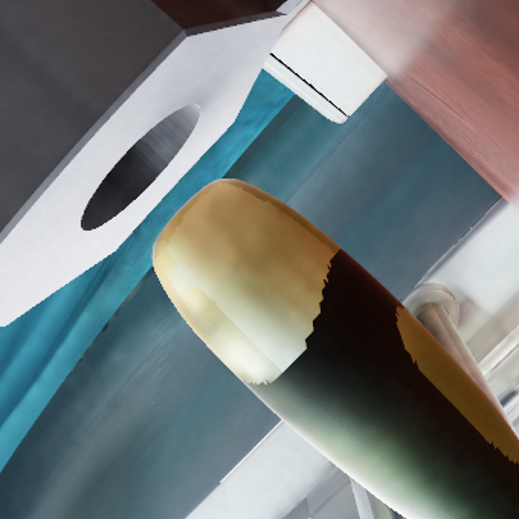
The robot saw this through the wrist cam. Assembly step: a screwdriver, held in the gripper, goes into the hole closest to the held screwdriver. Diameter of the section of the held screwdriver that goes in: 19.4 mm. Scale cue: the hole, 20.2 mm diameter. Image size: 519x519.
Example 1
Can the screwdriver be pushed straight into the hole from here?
Not yet. Shift the screwdriver 3.7 mm to the near side. Then push it straight in.
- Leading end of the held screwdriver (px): (180, 209)
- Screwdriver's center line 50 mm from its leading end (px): (468, 478)
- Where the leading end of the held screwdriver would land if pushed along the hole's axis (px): (144, 175)
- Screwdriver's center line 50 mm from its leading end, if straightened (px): (469, 480)
